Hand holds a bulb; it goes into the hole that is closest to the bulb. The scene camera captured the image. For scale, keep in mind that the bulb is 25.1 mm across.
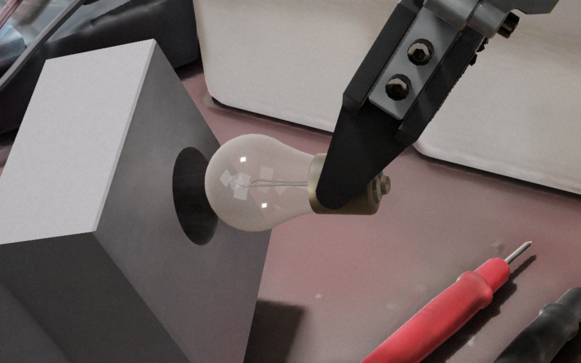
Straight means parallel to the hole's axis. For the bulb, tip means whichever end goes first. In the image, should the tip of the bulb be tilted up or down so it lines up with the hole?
down
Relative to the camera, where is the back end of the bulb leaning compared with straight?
Away from the camera
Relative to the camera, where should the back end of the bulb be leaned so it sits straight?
Toward the camera
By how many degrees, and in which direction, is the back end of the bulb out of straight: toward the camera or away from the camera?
4°, away from the camera
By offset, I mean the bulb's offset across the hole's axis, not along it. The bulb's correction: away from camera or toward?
Toward the camera.
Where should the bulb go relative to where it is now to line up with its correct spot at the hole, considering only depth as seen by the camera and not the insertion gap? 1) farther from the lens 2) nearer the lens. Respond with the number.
2
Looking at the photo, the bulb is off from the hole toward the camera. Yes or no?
No
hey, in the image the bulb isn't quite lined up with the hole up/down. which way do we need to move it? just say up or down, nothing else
down
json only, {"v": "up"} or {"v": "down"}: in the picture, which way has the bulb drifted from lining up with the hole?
{"v": "up"}
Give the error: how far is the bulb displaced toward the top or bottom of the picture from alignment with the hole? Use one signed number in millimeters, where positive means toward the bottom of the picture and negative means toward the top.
-3.1 mm
